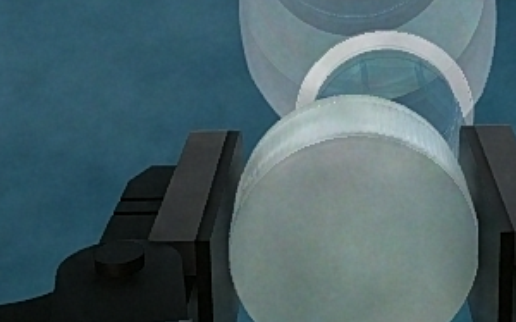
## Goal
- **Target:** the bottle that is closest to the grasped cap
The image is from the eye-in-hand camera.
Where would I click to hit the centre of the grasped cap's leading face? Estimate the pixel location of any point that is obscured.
[351, 200]

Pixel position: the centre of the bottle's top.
[390, 156]

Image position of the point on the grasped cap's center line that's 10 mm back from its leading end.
[353, 231]

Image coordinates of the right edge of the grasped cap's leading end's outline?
[462, 187]

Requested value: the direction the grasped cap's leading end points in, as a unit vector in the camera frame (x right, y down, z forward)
[-0.09, -0.23, 0.97]

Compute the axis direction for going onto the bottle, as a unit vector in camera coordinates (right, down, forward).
[-0.09, -0.26, 0.96]

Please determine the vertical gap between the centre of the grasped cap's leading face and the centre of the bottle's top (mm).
24.0

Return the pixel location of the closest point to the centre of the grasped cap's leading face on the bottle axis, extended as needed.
[401, 224]

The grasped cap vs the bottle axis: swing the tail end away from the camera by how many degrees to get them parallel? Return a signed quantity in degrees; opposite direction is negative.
2

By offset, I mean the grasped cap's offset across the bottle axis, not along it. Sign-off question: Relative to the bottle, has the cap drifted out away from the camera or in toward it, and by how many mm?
In toward the camera, 4.5 mm
